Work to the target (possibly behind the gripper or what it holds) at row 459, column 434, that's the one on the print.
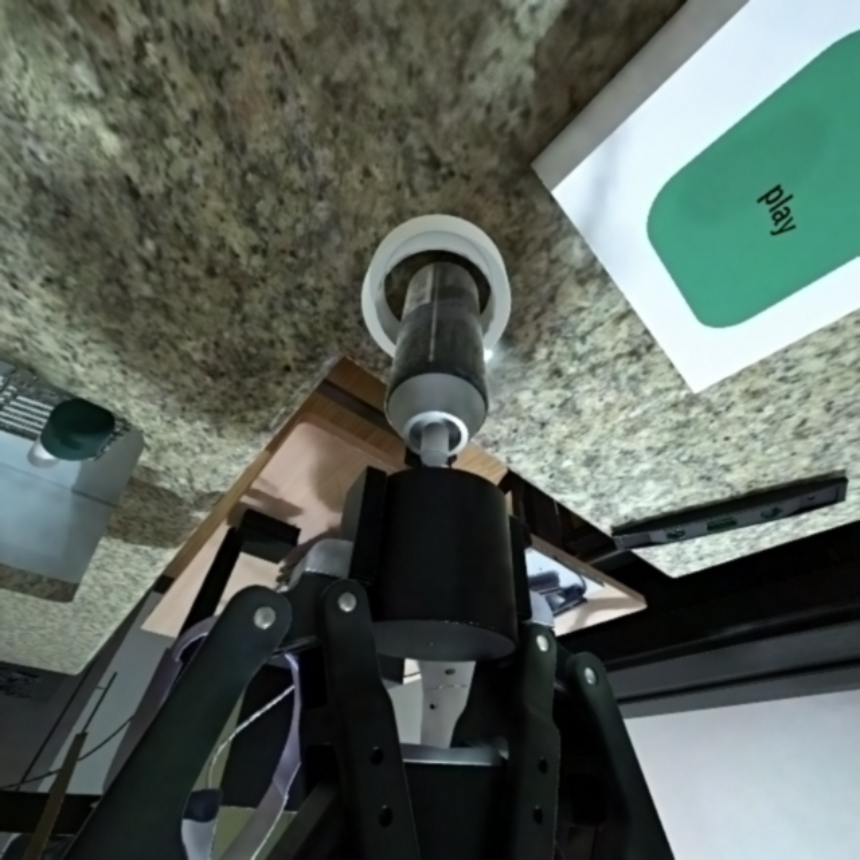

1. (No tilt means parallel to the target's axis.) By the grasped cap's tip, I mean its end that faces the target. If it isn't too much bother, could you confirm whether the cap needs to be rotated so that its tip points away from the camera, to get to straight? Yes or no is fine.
Yes
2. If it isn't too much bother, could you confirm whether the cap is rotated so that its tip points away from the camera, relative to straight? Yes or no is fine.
No
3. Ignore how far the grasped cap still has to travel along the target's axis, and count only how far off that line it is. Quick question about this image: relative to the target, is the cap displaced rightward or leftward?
It's displaced rightward.
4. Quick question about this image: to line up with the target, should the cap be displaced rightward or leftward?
It should be displaced leftward.
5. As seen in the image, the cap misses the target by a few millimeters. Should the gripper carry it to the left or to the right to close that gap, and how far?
To the left, 2 mm
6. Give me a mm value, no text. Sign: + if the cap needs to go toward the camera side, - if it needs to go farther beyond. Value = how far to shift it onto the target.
-3
